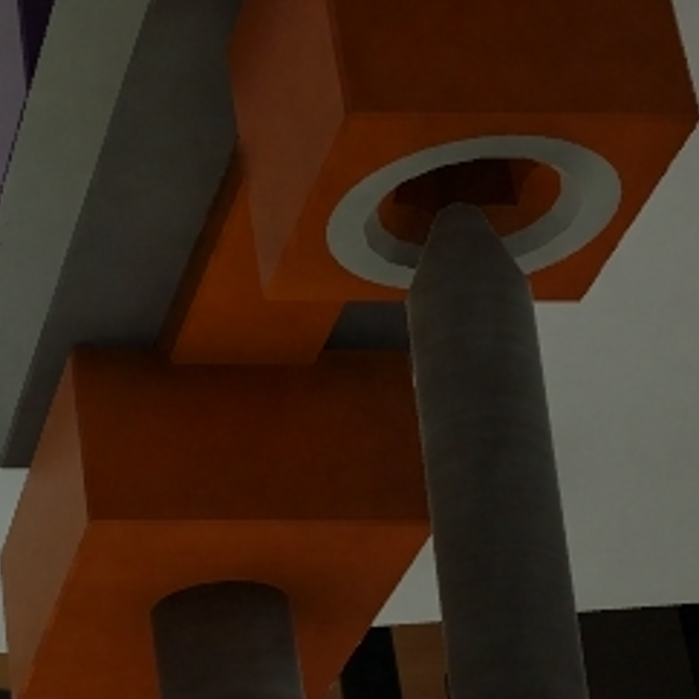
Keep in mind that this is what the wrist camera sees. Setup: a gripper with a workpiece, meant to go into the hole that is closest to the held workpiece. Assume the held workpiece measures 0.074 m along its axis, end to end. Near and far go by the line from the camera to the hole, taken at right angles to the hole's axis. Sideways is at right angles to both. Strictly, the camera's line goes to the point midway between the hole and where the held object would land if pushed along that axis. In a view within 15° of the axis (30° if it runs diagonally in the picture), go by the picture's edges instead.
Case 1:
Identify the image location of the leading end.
(457,210)
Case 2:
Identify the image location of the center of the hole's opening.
(471,216)
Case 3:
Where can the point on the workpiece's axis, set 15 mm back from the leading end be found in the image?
(491,476)
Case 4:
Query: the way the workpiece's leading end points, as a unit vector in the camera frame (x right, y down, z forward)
[0.04, -0.87, 0.49]
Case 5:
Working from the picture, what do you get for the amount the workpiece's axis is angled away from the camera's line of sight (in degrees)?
58.3
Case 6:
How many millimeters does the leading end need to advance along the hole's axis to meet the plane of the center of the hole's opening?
3 mm
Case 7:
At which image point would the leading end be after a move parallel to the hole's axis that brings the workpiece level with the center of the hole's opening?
(448,165)
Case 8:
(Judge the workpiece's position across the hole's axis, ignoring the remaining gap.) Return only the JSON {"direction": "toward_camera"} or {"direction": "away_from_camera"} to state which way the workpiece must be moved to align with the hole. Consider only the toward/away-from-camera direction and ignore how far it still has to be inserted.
{"direction": "away_from_camera"}
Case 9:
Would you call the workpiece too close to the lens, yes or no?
Yes
